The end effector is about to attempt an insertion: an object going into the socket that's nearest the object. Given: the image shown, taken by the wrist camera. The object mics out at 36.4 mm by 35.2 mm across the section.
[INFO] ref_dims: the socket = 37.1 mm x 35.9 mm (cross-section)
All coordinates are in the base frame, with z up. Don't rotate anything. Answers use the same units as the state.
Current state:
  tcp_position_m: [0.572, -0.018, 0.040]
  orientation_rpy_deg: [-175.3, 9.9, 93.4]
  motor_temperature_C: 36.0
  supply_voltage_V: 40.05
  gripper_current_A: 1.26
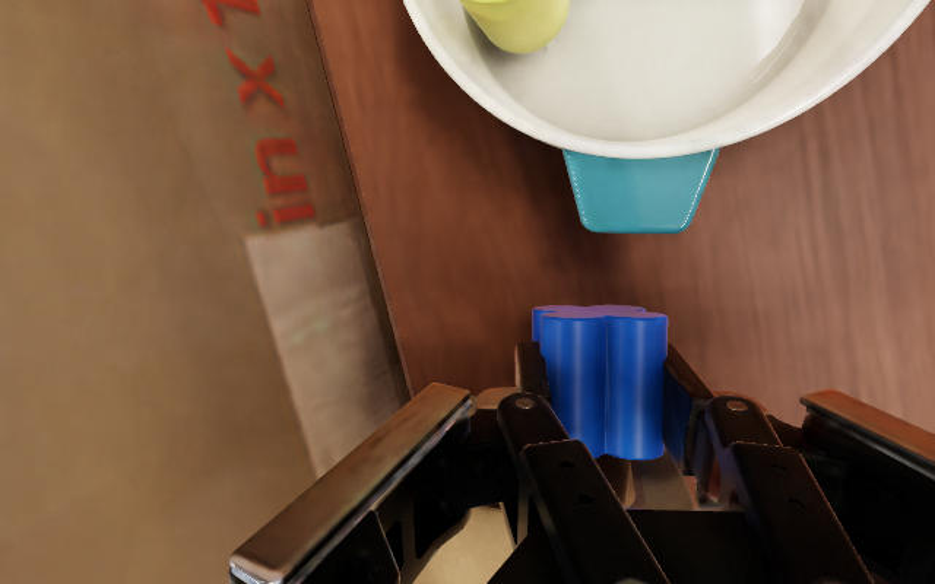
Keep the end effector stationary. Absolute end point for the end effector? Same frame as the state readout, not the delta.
[0.572, -0.018, 0.040]
